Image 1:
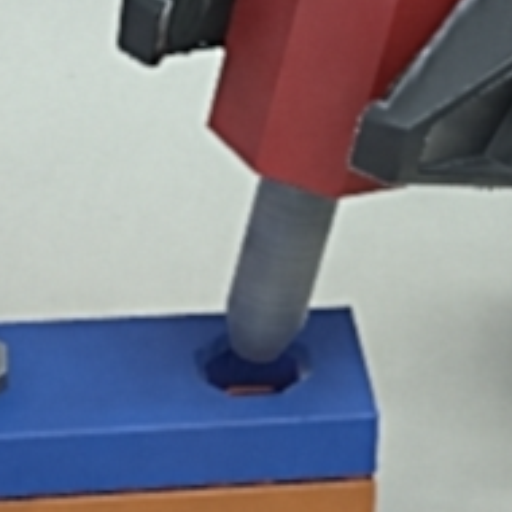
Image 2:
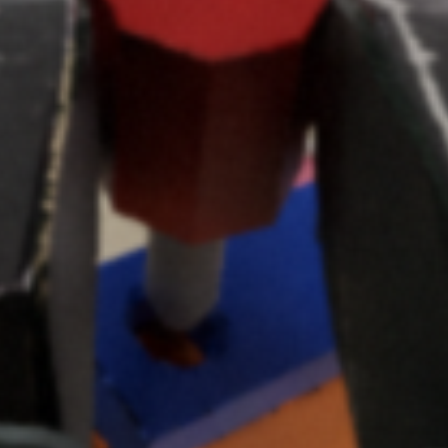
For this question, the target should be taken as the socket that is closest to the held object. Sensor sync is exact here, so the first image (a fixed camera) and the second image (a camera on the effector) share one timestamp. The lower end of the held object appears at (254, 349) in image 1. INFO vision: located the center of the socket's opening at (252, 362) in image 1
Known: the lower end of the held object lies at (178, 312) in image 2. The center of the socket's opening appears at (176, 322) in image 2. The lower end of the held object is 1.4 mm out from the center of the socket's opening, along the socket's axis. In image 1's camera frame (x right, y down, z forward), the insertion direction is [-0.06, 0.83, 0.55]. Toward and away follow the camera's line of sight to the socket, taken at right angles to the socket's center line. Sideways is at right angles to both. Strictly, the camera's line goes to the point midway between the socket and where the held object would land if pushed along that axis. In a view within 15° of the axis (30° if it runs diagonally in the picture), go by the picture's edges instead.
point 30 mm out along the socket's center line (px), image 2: (271, 89)
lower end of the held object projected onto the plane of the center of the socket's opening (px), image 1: (254, 363)
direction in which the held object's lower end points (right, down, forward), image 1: [-0.28, 0.79, 0.54]
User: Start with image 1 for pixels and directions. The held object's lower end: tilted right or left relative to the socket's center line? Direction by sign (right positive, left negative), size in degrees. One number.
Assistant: -12.7
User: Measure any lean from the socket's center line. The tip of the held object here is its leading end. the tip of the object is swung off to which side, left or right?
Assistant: left
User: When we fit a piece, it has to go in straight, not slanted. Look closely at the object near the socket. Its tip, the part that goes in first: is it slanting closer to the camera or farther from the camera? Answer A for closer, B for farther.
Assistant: B
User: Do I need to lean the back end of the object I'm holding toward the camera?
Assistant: No.
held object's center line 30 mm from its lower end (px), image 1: (337, 51)
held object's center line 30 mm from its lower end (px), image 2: (201, 87)
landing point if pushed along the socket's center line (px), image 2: (175, 321)
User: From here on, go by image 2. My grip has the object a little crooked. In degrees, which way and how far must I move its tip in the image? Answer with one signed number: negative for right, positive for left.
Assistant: 9.8°
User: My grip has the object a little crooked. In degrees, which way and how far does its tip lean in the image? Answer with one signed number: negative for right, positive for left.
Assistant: -9.8°
